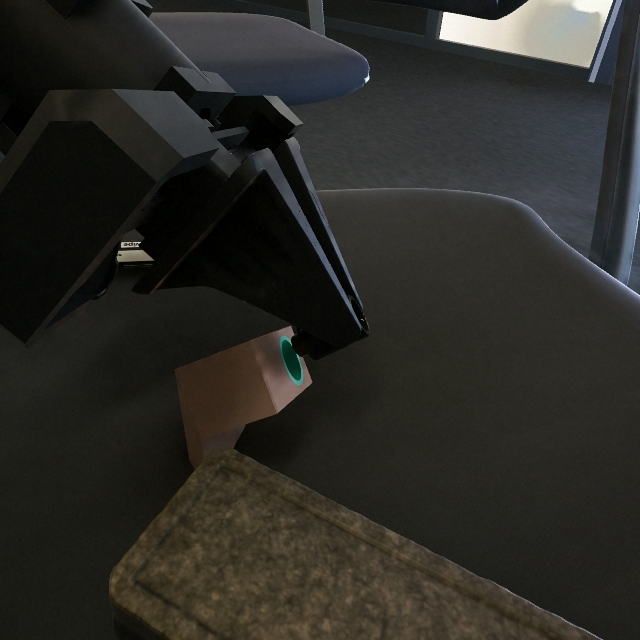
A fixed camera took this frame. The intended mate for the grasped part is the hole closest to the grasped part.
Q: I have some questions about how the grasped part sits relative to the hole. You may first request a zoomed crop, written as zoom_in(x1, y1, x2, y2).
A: zoom_in(190, 250, 380, 440)
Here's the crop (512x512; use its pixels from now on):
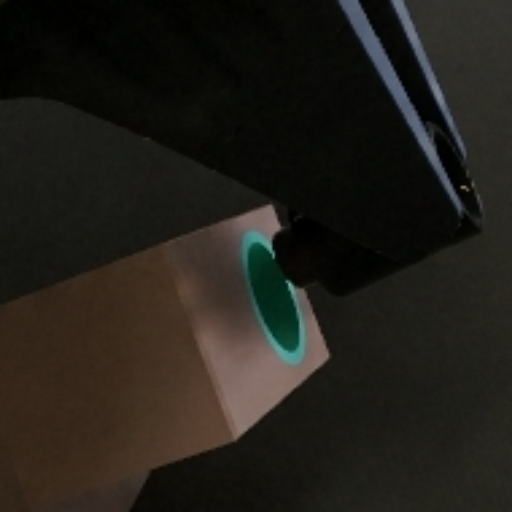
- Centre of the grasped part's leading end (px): (286, 262)
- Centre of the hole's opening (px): (274, 297)
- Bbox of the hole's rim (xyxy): [247, 242, 299, 352]
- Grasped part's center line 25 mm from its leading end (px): (431, 189)
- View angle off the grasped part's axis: 71.5°
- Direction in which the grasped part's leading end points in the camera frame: [-0.86, 0.44, 0.26]
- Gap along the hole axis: 0.007 m
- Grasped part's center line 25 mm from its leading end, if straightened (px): (439, 205)
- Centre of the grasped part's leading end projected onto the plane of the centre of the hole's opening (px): (247, 276)

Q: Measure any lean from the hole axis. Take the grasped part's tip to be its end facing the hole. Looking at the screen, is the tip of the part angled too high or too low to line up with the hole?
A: Too low

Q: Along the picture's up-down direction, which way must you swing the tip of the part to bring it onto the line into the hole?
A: Upward

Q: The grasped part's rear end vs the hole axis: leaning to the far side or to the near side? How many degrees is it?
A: Near side, 1.5°

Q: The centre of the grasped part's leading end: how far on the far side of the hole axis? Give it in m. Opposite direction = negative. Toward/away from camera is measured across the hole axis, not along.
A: -0.009

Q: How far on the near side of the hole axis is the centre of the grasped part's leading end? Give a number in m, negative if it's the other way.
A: +0.009
